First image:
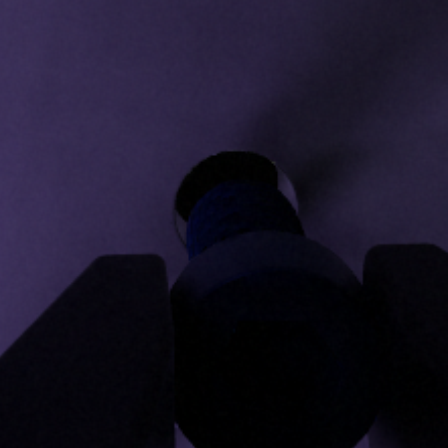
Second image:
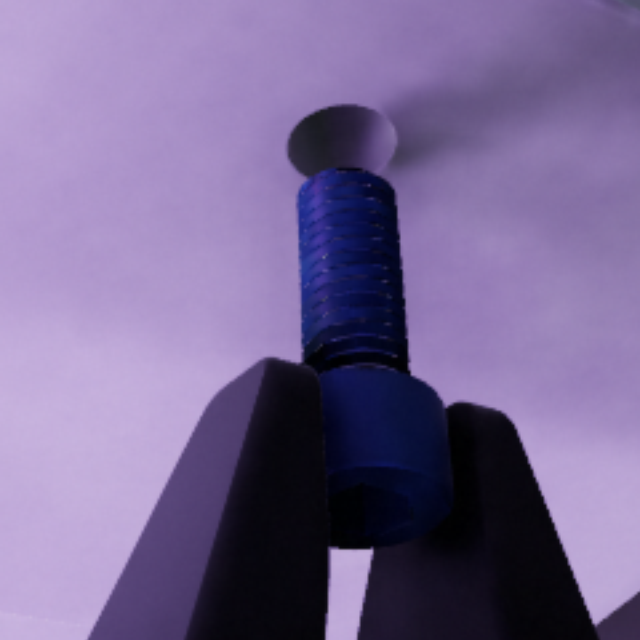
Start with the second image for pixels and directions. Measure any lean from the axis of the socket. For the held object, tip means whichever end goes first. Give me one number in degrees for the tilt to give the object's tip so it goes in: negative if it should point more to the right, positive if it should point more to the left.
+4°
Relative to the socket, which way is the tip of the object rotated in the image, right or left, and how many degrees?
Right, 4 degrees
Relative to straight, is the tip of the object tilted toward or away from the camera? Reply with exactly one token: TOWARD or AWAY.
TOWARD
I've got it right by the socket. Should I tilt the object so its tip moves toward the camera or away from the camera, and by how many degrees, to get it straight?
Tip away from the camera, 4°
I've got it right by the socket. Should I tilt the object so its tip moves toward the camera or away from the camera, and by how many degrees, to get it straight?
Tip away from the camera, 4°
